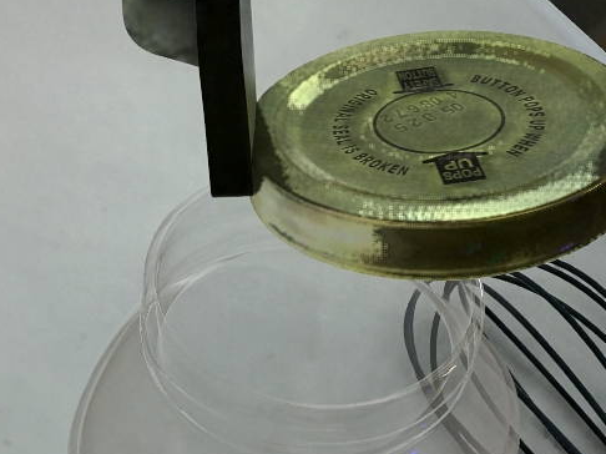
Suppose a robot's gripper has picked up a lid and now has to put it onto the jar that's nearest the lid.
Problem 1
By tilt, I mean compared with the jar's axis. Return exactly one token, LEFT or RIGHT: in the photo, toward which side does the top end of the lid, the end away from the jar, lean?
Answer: LEFT

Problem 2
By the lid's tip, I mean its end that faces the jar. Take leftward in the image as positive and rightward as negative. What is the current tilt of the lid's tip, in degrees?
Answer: -10°

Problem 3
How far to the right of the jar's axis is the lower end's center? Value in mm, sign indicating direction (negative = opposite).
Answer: 18.8

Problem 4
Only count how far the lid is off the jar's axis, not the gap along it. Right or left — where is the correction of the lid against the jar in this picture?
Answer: Left

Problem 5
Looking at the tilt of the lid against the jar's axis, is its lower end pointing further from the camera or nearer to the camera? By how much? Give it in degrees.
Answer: Nearer, 12 deg

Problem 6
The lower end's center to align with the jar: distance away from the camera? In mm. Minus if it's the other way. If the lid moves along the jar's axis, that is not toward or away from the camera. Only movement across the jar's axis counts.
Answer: -10.2

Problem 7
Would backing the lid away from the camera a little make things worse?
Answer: Yes

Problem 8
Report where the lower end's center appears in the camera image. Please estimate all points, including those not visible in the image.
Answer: (441, 173)

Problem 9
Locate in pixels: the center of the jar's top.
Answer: (314, 276)

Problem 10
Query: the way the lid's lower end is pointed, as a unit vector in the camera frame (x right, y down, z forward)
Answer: [0.12, 0.81, 0.57]

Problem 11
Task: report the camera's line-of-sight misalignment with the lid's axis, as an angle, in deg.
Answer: 59 deg

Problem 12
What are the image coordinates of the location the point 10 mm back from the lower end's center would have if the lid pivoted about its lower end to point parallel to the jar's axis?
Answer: (450, 129)

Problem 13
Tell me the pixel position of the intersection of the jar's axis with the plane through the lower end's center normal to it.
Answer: (323, 199)

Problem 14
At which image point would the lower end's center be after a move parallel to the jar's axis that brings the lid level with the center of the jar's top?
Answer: (427, 251)
